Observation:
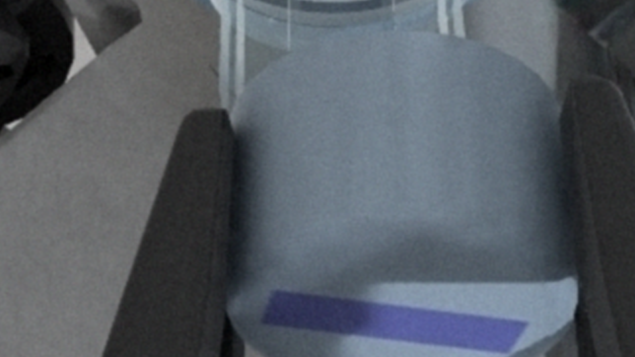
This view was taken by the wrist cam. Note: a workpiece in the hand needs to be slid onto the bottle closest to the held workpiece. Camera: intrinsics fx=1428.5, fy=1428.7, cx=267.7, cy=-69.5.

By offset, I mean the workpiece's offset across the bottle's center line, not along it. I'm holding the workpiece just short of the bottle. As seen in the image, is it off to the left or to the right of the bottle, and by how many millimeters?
To the right, 4.2 mm

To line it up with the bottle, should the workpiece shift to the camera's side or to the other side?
the camera's side

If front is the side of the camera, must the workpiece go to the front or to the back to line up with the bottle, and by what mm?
To the front, 0.7 mm.

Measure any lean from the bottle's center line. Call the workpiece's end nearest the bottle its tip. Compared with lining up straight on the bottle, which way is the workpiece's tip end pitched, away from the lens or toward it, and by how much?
Away from the lens, 4°
